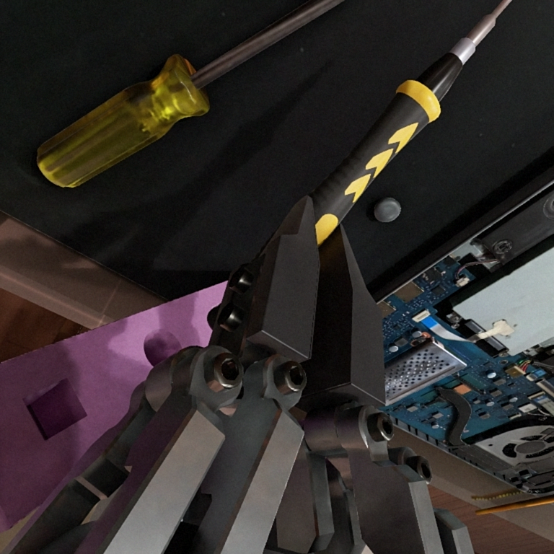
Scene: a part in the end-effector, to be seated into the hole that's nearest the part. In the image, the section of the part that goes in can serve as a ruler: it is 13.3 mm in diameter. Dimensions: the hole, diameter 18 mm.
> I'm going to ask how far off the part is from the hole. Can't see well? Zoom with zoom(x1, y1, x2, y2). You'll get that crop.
zoom(80, 310, 240, 470)
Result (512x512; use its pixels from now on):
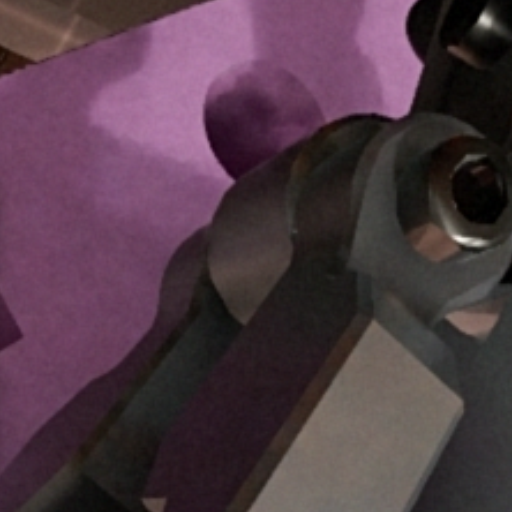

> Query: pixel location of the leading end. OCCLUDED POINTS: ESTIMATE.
(442, 59)

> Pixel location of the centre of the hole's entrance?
(269, 127)

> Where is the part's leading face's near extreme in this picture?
(418, 71)

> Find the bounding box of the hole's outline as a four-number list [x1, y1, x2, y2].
[203, 59, 329, 199]

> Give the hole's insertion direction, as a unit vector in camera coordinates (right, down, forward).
[-0.76, 0.48, 0.44]

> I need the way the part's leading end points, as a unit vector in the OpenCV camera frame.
[-0.65, 0.73, 0.23]

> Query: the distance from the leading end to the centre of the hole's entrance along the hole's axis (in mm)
27 mm

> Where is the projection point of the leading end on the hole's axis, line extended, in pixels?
(420, 32)

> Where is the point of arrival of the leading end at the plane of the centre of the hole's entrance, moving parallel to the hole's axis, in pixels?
(289, 152)

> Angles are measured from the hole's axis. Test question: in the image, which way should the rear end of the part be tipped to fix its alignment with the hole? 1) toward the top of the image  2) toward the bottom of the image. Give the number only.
2

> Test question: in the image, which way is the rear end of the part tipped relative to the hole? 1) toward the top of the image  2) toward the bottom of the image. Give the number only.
1

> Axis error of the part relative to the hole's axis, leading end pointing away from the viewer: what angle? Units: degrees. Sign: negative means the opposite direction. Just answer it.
-12

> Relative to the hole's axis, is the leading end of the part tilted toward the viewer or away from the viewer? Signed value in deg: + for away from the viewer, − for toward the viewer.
-12

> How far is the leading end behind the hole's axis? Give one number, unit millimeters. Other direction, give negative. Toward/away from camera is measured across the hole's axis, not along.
+1

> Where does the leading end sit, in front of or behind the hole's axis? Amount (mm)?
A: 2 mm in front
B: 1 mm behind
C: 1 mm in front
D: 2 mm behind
B
